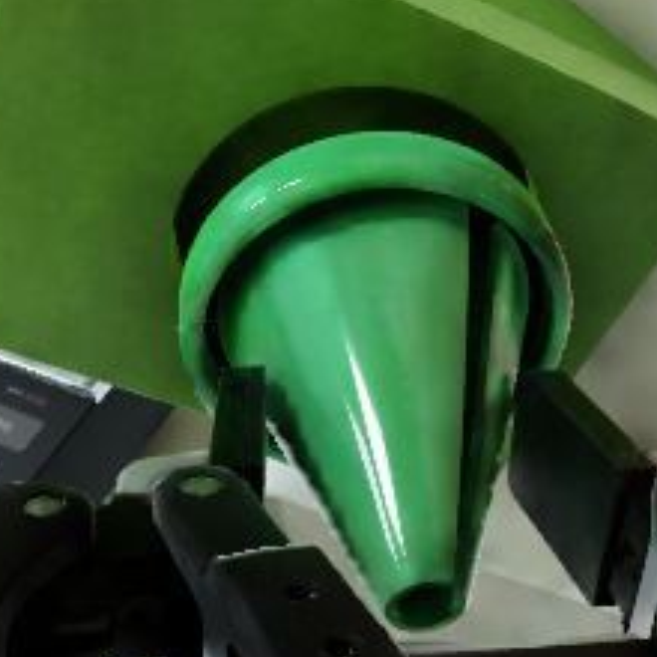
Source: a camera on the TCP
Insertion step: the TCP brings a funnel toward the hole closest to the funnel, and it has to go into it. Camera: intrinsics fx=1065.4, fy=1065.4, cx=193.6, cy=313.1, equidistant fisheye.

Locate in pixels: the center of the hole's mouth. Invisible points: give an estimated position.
(358, 257)

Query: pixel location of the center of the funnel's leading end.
(373, 302)

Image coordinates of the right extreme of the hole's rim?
(543, 229)

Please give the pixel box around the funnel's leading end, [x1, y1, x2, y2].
[180, 130, 559, 443]

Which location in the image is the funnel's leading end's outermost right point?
(559, 272)

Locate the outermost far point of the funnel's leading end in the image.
(392, 440)

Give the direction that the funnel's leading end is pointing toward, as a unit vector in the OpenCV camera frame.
[0.02, -0.59, 0.80]

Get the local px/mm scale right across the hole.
5.3

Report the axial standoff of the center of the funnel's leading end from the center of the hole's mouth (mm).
10.6

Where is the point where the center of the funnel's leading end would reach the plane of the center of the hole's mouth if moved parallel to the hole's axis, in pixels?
(367, 269)

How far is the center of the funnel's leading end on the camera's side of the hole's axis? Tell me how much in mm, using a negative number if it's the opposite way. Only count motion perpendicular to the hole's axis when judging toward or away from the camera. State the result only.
-3.1

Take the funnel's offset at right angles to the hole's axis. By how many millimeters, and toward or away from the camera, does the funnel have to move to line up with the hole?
3.1 mm toward the camera.

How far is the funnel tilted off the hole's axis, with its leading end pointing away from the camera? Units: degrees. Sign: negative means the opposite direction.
0.6

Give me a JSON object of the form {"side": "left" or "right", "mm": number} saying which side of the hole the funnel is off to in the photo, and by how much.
{"side": "right", "mm": 1.3}

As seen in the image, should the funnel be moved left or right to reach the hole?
Left

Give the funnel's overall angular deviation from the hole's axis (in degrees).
1.3
